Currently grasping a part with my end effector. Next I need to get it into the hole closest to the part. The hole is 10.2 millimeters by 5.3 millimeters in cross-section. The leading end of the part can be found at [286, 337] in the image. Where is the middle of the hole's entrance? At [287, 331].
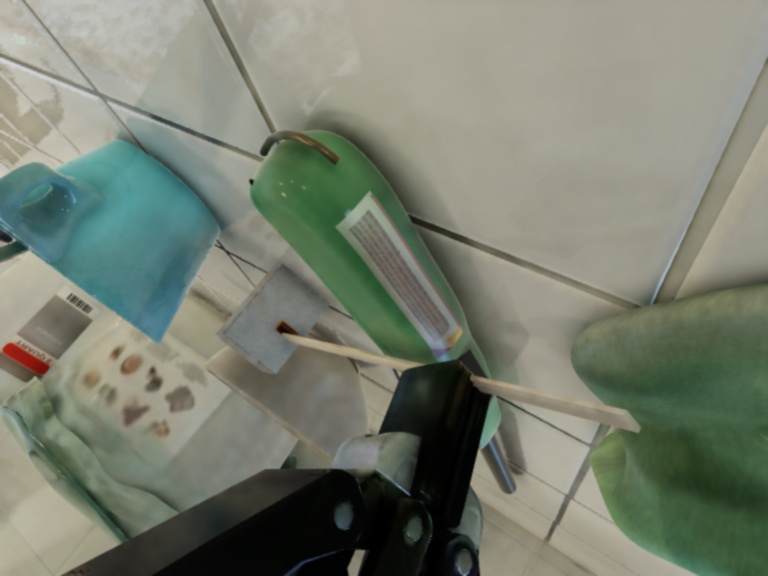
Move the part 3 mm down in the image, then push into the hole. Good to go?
No. That move goes the wrong way. Swing the part's tail end 8° left and 6° up in the image, pivoting on its leading end. Shift the part 3 mm up in the image. Then guide it straight in.
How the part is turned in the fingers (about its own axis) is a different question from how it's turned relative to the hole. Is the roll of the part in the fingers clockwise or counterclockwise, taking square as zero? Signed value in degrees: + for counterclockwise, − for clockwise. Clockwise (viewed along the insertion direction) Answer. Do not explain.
-1
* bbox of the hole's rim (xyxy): [275, 321, 298, 342]
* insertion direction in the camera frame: [-0.41, 0.10, 0.91]
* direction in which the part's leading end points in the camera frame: [-0.53, -0.01, 0.85]
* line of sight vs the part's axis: 22°
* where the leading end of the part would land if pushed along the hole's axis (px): [286, 337]
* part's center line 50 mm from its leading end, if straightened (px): [316, 336]
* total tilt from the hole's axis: 10°
